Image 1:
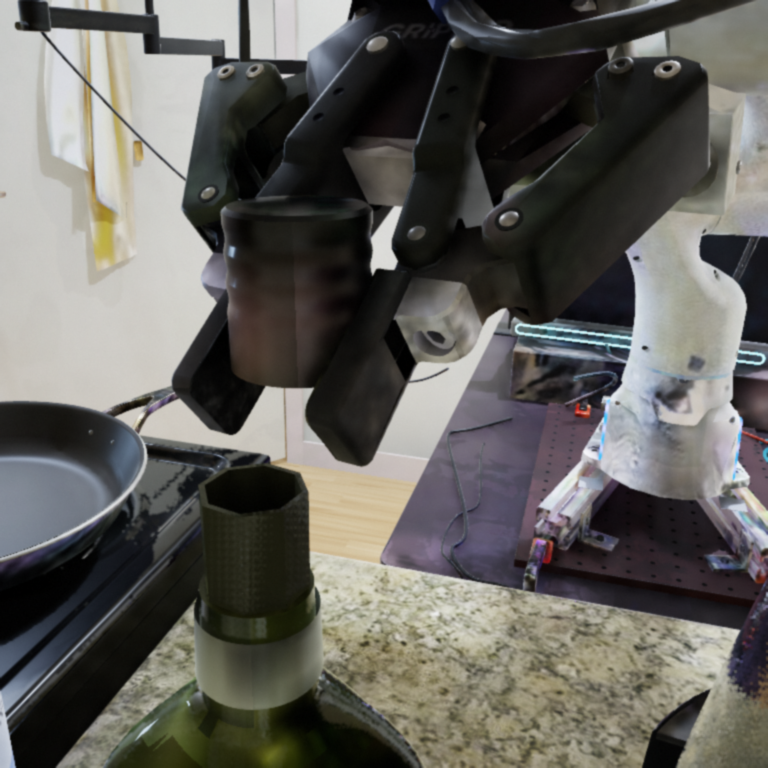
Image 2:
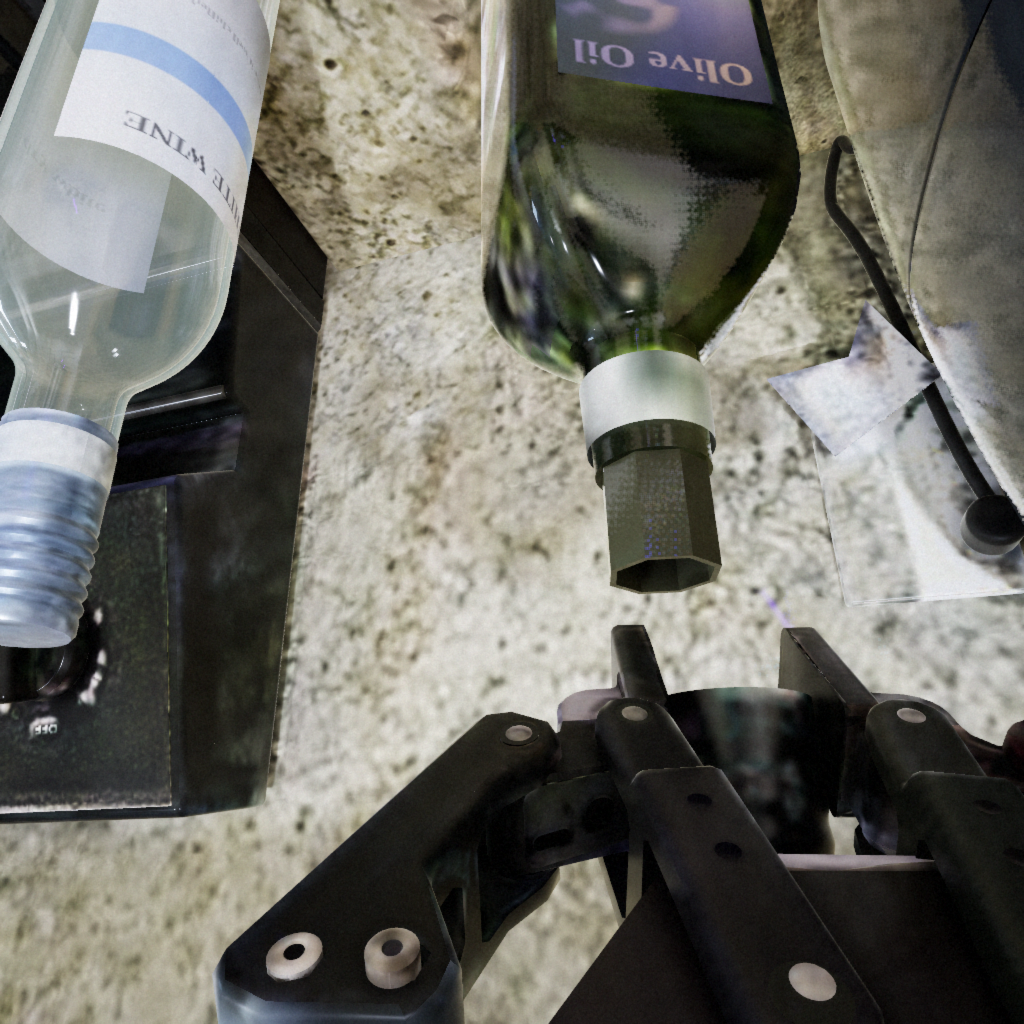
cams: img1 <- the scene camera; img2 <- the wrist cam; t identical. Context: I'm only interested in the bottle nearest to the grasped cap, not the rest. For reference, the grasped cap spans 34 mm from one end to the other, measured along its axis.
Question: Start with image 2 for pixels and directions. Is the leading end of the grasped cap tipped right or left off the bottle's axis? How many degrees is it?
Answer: Right, 1°

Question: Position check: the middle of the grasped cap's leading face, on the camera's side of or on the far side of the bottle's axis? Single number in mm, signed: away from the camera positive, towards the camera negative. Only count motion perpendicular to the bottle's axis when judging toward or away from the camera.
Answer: -6.4

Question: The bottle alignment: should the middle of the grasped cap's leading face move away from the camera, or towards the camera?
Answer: Away

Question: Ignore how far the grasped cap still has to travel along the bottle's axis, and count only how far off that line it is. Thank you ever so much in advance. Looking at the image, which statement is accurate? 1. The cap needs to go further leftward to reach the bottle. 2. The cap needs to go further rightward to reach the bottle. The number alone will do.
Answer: 1

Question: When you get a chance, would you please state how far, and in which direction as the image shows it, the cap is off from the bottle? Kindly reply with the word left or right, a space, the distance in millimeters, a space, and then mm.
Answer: right 10.0 mm
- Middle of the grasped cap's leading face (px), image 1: (302, 363)
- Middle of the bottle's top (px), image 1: (253, 488)
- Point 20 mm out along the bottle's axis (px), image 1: (249, 408)
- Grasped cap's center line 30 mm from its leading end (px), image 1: (297, 225)
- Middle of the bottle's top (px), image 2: (664, 576)
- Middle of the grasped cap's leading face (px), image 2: (728, 703)
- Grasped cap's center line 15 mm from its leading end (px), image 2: (737, 784)
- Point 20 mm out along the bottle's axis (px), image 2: (673, 665)
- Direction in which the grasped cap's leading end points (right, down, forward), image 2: [0.01, -0.91, 0.42]
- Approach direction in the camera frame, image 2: [-0.02, -0.91, 0.42]
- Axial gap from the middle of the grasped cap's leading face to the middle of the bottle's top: 29.8 mm
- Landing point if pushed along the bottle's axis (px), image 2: (710, 561)
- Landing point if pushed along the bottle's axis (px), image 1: (304, 483)
